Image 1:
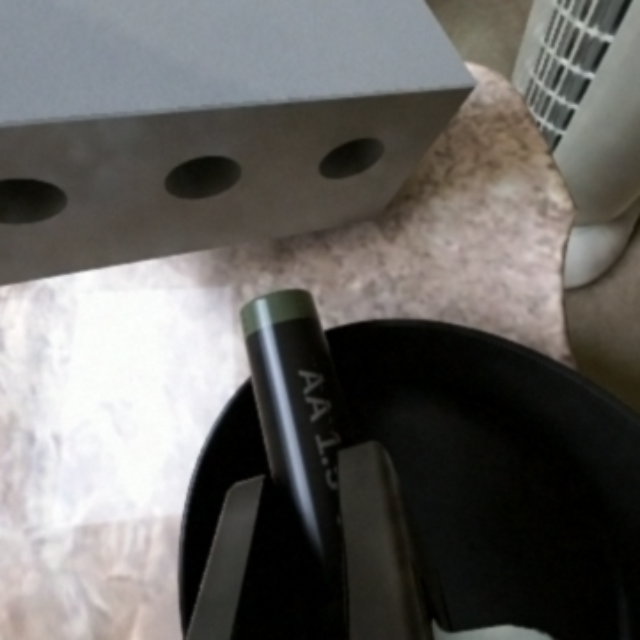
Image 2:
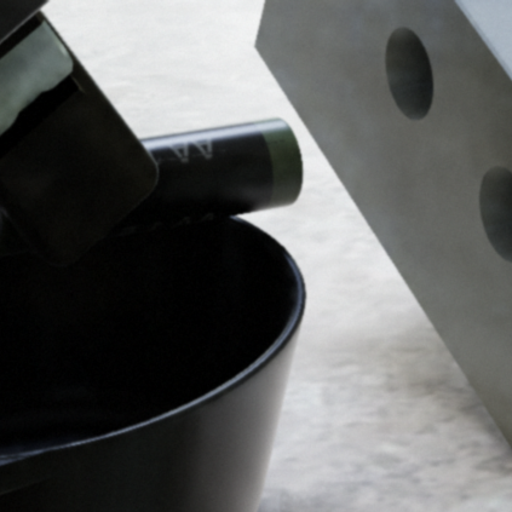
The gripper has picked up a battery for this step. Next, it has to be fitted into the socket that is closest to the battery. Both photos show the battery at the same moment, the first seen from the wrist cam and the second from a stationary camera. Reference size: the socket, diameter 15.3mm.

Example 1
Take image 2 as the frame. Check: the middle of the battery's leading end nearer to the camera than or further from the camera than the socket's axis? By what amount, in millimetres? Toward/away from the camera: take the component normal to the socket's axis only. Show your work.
Image 2: leading end at (290, 159), socket at (409, 73)
Image 1: leading end at (273, 297), socket at (203, 178)
Let g be the gap along the axis, d the offset away from image 2's camera, and s the offset downward in image 2
s ≈ 9.6 mm
In image 2 it looks 20.7 mm out along the axis: 0.88 g + 0.48 d - 0.01 s = 20.7
In image 1 it looks 7.5 mm across the axis (right is positive): -0.79 d + 0.62 s = 7.5
Solving: g = 24.7 mm, d = -2.0 mm
=> 2.0 mm nearer

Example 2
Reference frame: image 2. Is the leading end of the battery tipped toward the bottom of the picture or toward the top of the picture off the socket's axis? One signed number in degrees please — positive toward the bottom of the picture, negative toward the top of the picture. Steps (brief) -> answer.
Leading end at (290, 159)
20 mm back along its center line: (173, 179)
If it were straight, that would be at (175, 184)
The difference has a component of 5.2 px toward the top of the picture
At about 6.56 px/mm, that's 5.2 / 6.56 = 0.8 mm
Its tail end leans asin(0.8 / 20) = 2° that way, so its leading end points toward the bottom of the picture
=> 2

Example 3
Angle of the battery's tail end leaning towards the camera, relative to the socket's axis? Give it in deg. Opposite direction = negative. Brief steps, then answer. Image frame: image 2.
If it were straight, the battery would be seen about 65° from end-on
It's seen about 65° from end-on
Its tail end leans 65 - 65 = 0°
=> 0
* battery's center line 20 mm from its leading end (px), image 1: (303, 412)
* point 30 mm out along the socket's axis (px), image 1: (239, 327)
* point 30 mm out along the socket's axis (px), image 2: (243, 106)
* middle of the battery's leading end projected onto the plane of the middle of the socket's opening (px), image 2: (426, 131)
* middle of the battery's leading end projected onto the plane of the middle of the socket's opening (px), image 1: (242, 186)

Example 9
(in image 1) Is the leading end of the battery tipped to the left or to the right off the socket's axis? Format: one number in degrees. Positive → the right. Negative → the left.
1
